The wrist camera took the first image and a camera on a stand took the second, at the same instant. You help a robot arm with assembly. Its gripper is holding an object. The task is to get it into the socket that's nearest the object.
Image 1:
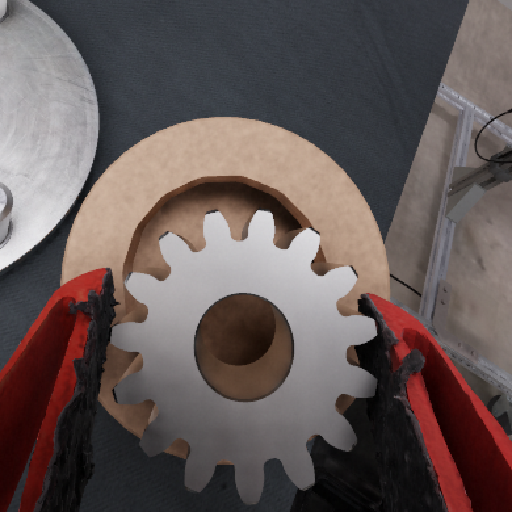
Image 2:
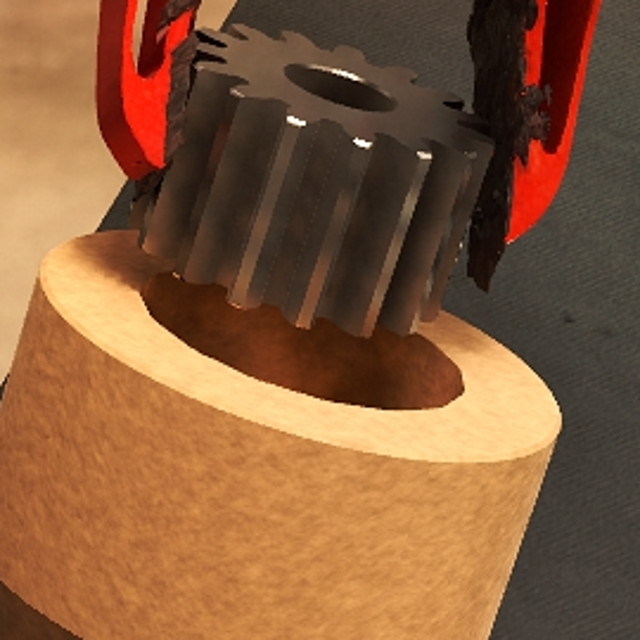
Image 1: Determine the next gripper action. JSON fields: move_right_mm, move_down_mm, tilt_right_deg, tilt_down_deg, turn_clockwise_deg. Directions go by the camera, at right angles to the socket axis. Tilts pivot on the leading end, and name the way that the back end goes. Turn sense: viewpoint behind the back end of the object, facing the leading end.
{"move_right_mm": -2.3, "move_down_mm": -8.2, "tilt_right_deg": 0, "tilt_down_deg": 1, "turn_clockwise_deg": 0}
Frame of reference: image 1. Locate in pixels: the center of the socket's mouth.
[225, 278]
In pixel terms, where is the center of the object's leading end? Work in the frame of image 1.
[237, 324]
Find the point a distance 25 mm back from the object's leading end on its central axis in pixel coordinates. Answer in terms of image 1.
[243, 345]
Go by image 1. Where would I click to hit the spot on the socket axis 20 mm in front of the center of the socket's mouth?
[227, 287]
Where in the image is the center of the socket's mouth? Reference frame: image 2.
[303, 337]
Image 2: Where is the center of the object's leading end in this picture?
[282, 267]
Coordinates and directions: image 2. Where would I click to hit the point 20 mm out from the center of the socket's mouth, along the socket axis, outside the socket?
[348, 195]
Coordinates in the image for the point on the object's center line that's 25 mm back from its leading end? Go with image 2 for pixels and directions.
[339, 92]
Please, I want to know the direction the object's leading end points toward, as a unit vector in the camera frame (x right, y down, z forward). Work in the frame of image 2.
[-0.30, 0.89, 0.34]
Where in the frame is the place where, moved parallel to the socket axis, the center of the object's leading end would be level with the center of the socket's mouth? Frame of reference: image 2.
[268, 309]
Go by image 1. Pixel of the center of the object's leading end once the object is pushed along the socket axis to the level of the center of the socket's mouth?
[236, 319]
